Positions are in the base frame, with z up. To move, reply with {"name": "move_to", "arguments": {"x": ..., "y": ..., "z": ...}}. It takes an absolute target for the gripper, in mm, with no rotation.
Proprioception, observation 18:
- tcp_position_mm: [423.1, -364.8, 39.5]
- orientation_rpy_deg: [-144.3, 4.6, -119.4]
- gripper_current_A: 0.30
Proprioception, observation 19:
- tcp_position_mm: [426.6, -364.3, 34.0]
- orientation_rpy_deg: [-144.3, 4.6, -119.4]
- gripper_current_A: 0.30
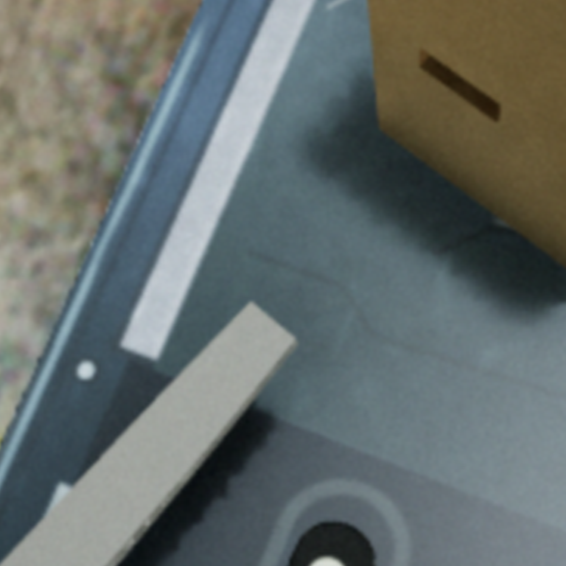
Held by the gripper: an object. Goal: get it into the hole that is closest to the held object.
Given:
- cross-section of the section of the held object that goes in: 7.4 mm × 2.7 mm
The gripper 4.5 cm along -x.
{"name": "move_to", "arguments": {"x": 381.6, "y": -364.3, "z": 34.0}}
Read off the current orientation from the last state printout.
[-144.3, 4.6, -119.4]
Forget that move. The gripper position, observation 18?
[423.1, -364.8, 39.5]
